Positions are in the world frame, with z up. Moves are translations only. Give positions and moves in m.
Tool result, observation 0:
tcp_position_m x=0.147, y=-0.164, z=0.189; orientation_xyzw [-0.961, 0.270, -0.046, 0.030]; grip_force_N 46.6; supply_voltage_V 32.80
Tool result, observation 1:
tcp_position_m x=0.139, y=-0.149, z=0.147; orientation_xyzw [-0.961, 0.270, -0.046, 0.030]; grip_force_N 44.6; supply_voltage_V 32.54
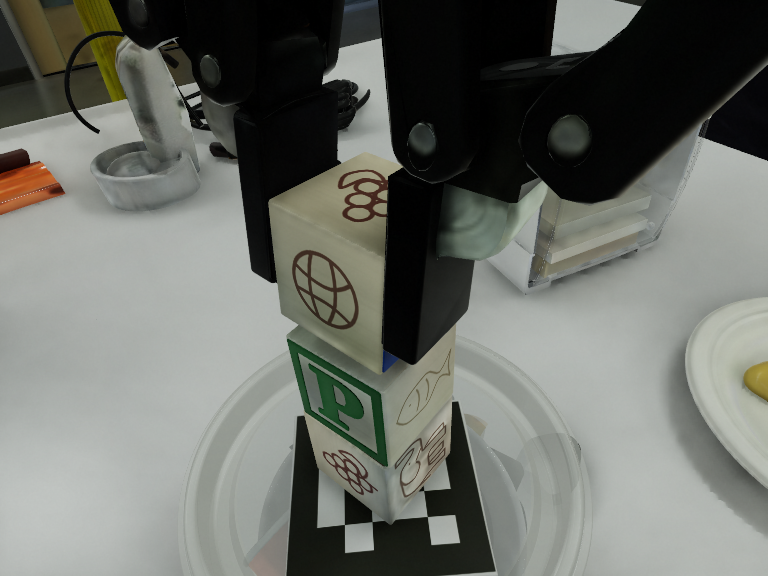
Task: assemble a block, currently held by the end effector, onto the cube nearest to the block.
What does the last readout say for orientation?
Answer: [-0.961, 0.270, -0.046, 0.030]

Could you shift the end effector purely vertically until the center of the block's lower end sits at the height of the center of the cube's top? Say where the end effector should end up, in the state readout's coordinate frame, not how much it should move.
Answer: x=0.139, y=-0.149, z=0.142

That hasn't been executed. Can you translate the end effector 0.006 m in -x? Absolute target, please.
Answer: x=0.133, y=-0.149, z=0.147

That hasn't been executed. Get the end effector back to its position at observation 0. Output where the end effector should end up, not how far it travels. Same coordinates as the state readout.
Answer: x=0.147, y=-0.164, z=0.189
